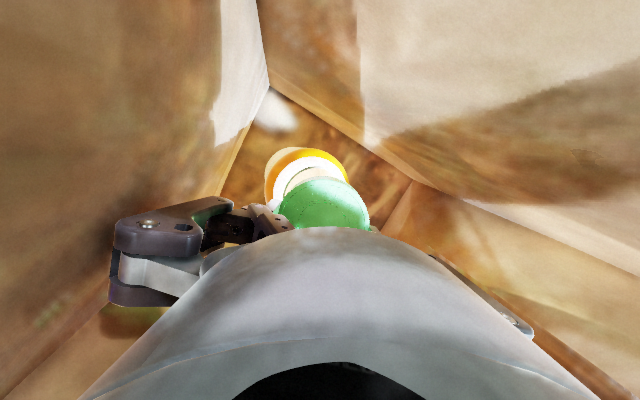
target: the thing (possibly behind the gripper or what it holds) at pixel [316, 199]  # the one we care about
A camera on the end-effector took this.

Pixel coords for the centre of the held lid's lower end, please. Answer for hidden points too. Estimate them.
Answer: [322, 218]
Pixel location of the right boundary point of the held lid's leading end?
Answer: [365, 218]
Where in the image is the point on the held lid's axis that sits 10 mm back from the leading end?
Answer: [322, 222]
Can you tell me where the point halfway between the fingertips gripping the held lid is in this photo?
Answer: [321, 223]
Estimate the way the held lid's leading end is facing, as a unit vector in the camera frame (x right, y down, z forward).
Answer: [0.01, -0.24, 0.97]
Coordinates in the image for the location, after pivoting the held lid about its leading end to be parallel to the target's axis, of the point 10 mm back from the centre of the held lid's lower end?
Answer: [325, 222]
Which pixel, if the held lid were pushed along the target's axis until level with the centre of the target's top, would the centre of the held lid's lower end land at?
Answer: [316, 211]
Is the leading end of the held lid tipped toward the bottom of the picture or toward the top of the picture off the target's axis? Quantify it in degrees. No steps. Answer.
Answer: 1 degree up
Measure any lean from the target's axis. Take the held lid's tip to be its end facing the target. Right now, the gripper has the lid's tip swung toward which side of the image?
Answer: Right
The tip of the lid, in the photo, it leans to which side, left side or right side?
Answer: right
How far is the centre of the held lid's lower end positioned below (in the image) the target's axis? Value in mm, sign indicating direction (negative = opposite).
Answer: 11
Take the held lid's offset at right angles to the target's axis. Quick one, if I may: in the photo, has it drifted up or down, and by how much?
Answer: Down, 11 mm
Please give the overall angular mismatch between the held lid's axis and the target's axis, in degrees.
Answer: 14
